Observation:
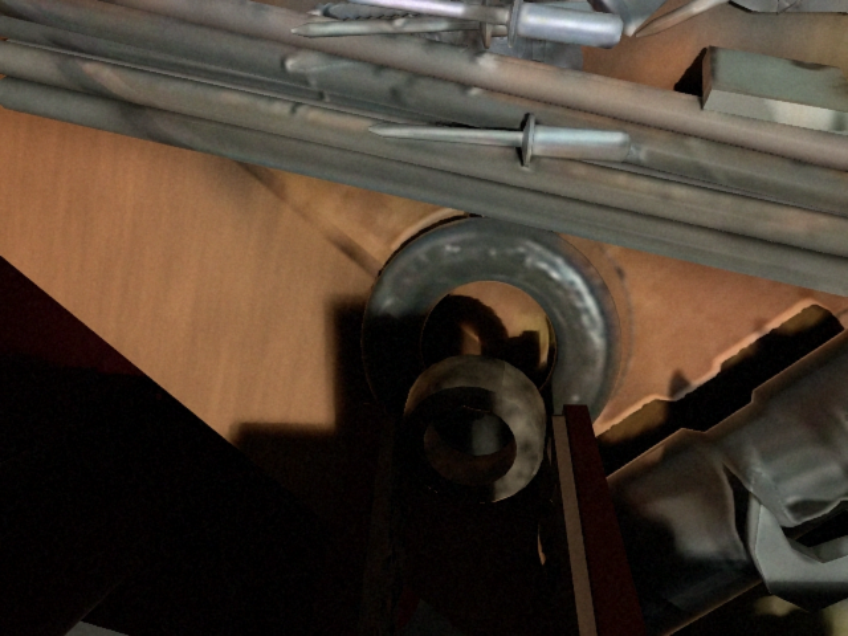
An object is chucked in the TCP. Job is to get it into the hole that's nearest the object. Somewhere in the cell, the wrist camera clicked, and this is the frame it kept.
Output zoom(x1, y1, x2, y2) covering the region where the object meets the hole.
zoom(270, 100, 690, 520)
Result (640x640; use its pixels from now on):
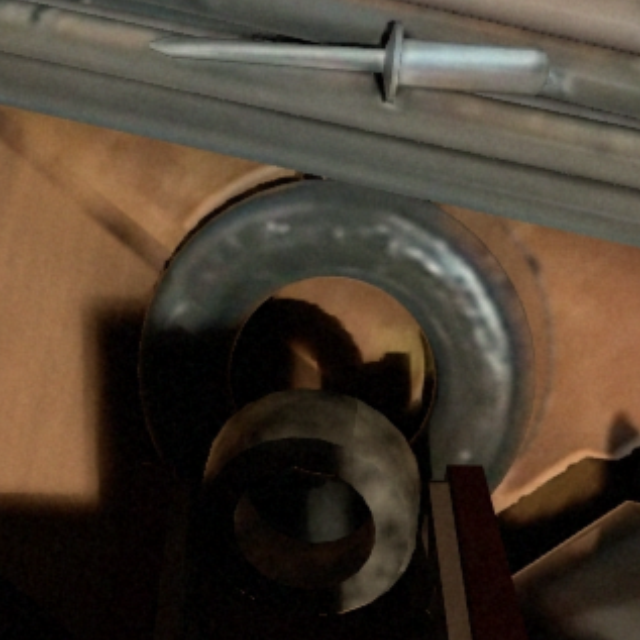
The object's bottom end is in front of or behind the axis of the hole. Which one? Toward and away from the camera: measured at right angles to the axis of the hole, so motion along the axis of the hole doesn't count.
behind
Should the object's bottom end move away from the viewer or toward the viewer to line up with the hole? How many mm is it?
5.8 mm toward
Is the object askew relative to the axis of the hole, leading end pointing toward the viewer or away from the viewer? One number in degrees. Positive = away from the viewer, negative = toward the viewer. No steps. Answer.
-10
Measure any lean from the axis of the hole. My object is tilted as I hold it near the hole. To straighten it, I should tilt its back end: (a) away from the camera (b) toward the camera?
b
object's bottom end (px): (311, 486)
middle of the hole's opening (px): (328, 387)
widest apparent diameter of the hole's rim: 263 px
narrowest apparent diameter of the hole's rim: 252 px
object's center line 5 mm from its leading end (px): (307, 511)
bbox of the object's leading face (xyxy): [206, 387, 421, 577]
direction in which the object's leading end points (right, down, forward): [0.17, -0.36, 0.92]
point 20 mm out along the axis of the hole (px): (317, 432)
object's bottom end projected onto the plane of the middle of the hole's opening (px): (323, 431)
